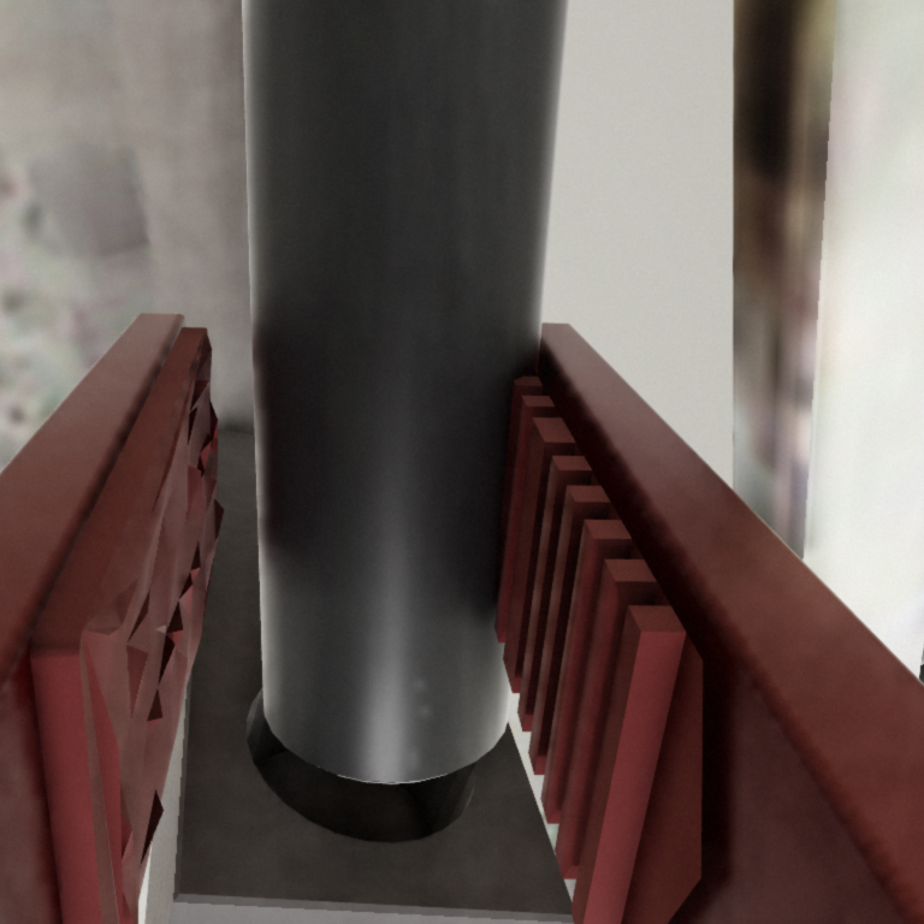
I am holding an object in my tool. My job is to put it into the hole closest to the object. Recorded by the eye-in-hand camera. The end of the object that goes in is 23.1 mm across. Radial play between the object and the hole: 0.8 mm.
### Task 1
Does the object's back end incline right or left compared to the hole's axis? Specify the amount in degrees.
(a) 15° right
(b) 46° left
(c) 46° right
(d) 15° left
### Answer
d
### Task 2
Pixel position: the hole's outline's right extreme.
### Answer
(475,786)
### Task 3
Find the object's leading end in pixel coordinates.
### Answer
(386,711)
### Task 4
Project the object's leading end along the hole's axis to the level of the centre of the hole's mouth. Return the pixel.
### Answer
(361,781)
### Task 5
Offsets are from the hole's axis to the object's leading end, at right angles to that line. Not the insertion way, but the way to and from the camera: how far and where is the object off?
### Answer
5 mm too close to the camera
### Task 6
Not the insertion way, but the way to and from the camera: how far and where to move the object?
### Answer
5 mm farther from the camera
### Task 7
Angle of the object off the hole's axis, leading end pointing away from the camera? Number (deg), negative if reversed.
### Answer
-3
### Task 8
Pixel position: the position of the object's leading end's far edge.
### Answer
(410,647)
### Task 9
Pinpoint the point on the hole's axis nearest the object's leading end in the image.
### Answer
(387,674)
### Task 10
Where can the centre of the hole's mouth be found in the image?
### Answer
(363,742)
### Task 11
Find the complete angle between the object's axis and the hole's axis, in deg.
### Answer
15
